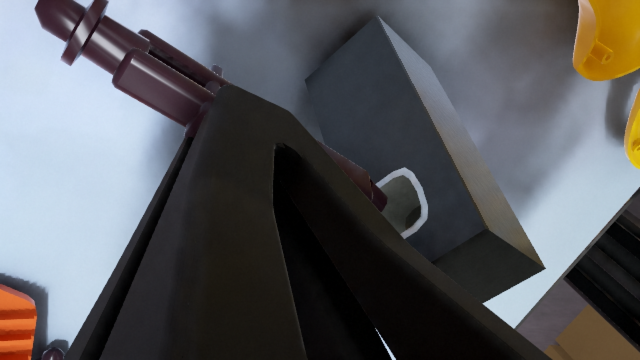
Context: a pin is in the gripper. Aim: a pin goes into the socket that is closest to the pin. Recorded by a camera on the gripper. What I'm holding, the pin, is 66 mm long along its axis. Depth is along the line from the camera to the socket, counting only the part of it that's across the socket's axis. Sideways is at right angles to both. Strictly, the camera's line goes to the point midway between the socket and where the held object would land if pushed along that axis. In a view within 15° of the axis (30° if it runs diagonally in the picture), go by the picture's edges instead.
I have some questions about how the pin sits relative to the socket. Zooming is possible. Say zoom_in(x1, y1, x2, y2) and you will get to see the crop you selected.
zoom_in(300, 150, 450, 300)
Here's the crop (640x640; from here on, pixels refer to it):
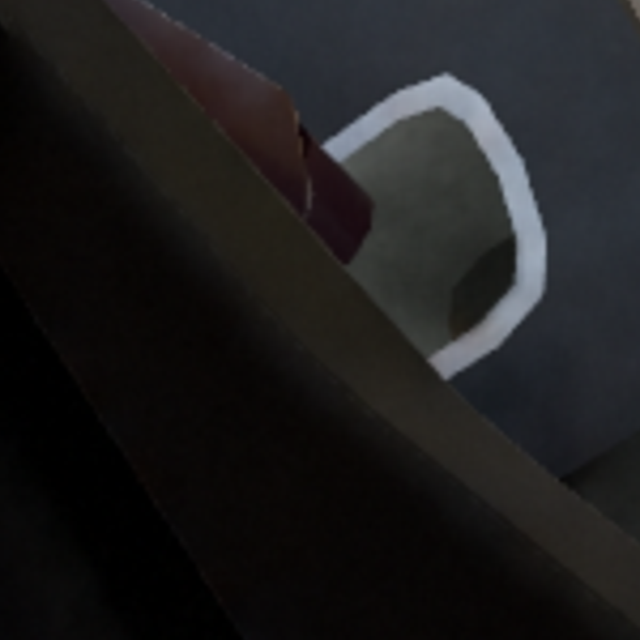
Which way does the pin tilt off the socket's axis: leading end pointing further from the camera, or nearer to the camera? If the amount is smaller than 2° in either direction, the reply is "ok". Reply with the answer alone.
Nearer
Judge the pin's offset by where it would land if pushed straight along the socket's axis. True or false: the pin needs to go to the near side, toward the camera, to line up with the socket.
False
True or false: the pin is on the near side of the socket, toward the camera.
True
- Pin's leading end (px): (331, 237)
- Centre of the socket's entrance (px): (403, 241)
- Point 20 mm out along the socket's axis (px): (140, 85)
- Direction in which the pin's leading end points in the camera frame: [0.77, 0.46, 0.44]
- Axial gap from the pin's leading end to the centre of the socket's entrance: 7.3 mm
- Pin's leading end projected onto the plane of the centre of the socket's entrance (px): (420, 288)
